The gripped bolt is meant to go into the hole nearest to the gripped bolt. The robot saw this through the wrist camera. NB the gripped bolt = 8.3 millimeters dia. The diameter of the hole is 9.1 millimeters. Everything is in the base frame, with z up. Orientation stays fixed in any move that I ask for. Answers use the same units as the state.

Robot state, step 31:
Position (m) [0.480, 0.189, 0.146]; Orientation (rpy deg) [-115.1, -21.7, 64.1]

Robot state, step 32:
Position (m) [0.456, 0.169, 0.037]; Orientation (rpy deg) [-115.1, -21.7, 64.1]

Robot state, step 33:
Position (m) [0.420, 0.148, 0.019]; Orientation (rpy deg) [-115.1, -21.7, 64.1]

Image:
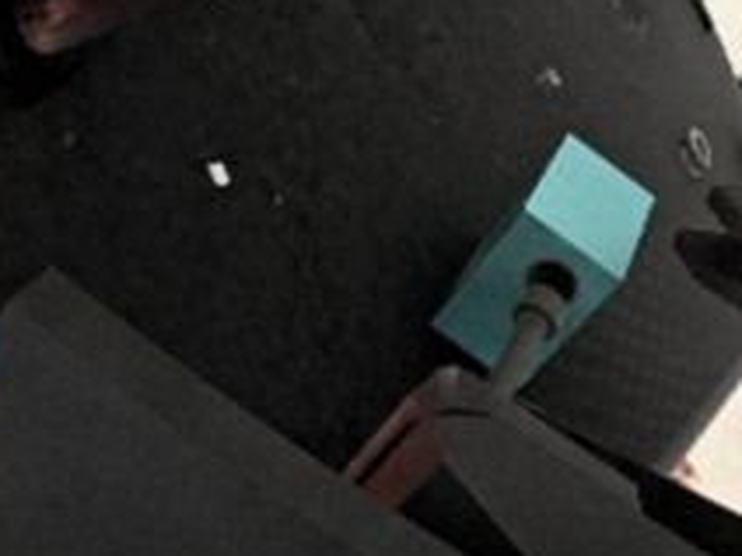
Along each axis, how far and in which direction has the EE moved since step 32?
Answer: [-0.036, -0.021, -0.018]

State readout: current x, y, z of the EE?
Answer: [0.420, 0.148, 0.019]
